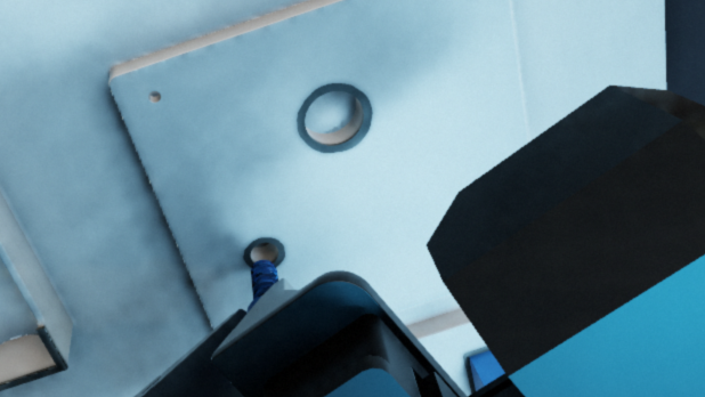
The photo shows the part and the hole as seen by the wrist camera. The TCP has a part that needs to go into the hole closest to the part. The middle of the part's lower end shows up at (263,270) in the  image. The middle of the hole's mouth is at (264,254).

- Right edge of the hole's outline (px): (278,250)
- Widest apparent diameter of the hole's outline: 28 px
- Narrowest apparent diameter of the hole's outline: 23 px
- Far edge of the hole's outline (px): (267,265)
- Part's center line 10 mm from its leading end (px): (266,290)
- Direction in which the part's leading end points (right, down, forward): [-0.03, -0.38, 0.93]
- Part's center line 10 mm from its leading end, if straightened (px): (269,291)
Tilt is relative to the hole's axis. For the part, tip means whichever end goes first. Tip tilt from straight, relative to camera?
4° away from the camera.
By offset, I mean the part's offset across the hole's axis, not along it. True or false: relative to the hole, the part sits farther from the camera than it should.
True
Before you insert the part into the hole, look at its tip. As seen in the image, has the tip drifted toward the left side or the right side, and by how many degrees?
The right side, 4 degrees
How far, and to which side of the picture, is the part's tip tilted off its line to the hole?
4° to the right
